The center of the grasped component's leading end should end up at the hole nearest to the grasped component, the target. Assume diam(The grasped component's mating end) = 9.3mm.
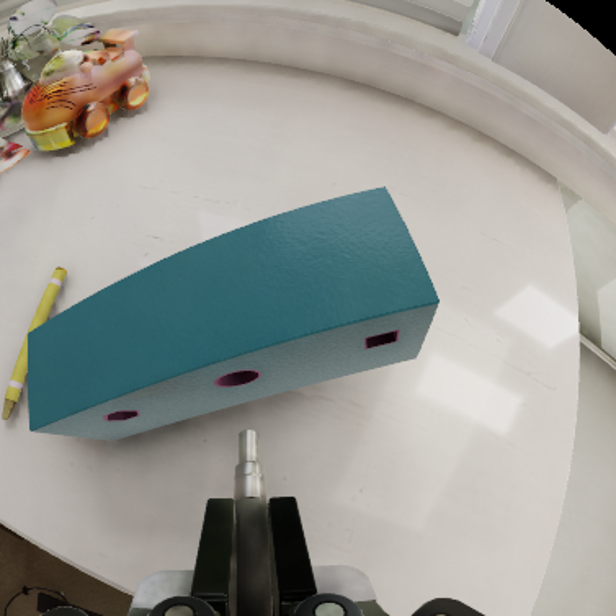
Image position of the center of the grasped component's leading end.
(248, 433)
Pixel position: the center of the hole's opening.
(237, 378)
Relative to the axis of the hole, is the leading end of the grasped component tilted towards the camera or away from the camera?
away
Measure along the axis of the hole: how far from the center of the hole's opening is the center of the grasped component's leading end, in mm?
17.9 mm
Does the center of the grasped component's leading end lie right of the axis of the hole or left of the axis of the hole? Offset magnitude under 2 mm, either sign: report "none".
none
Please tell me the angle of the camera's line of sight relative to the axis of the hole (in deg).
72
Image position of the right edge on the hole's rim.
(259, 374)
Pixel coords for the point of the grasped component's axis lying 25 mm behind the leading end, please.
(251, 512)
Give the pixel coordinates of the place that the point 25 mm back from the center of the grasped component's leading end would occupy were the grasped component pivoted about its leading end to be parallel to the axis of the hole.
(264, 513)
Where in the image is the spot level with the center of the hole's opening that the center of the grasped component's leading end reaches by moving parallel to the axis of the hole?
(237, 379)
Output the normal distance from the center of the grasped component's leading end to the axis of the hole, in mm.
0.1
